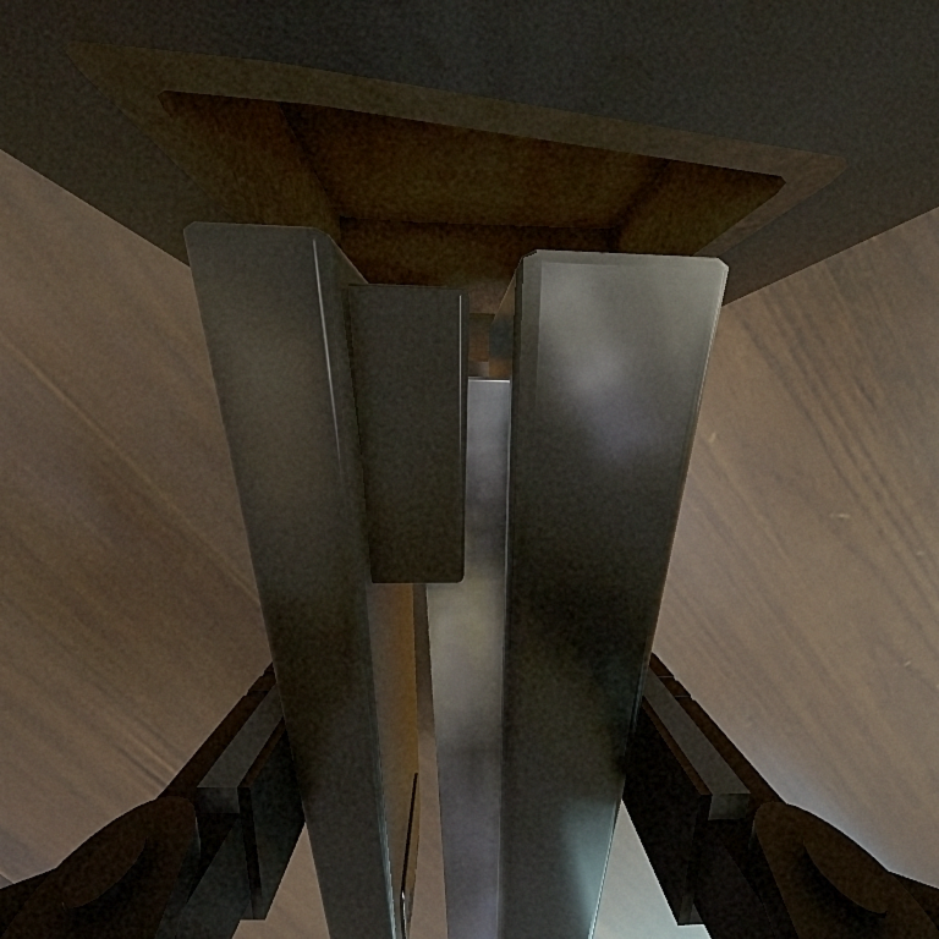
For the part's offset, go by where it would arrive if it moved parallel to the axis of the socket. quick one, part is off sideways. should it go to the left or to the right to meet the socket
to the right

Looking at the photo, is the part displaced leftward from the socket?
Yes

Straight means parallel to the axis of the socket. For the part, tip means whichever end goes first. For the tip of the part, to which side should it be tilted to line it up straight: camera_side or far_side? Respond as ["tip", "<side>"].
["tip", "far_side"]

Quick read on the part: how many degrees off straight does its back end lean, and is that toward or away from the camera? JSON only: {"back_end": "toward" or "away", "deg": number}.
{"back_end": "away", "deg": 7}

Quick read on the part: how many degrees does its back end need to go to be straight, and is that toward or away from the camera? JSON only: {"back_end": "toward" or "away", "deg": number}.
{"back_end": "toward", "deg": 7}
